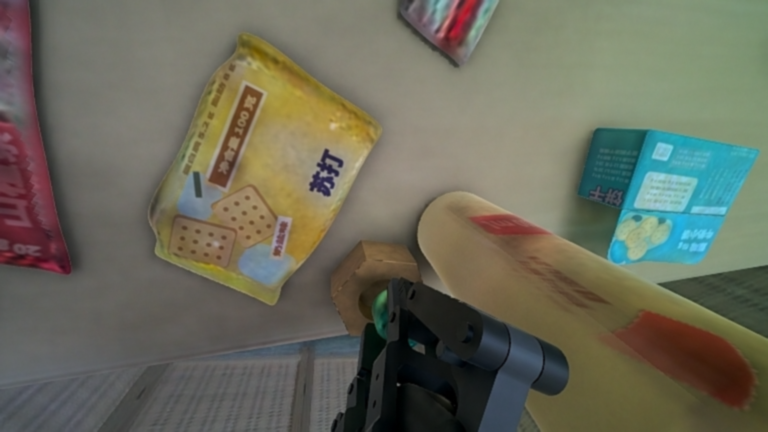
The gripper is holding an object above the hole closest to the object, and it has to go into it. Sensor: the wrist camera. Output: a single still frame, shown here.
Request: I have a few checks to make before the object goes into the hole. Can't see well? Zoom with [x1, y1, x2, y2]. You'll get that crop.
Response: [330, 230, 440, 340]
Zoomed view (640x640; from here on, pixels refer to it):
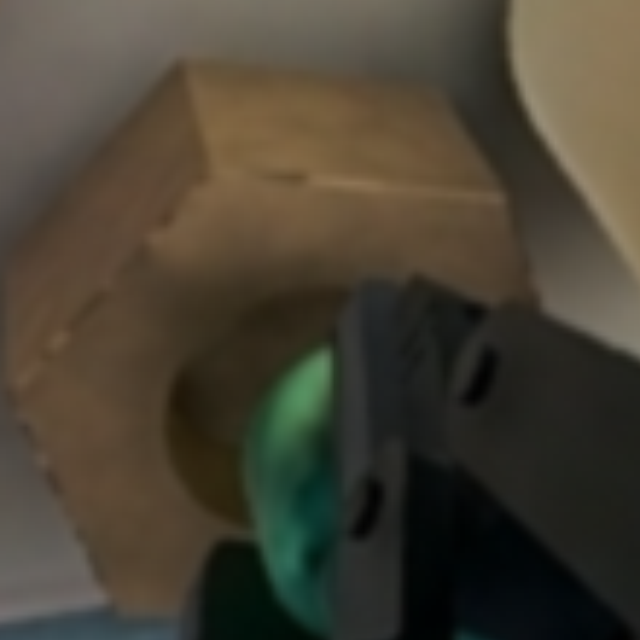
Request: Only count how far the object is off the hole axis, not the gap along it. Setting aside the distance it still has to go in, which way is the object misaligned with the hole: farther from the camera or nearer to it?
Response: Nearer
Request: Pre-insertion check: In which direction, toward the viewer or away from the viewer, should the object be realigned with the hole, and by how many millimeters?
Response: Away from the viewer, 1.9 mm
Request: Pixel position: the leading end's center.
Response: [372, 440]
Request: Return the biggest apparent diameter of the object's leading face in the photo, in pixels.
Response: 268 px
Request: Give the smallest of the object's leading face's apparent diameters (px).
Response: 211 px
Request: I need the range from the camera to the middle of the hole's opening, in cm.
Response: 19.5 cm
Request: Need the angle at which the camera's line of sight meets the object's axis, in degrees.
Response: 41°
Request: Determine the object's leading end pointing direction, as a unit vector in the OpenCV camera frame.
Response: [-0.20, -0.33, 0.92]
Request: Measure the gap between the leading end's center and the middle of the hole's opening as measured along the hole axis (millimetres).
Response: 11.0 mm
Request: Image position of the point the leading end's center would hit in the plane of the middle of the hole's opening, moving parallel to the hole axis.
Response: [352, 383]
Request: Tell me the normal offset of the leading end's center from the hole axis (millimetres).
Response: 6.6 mm
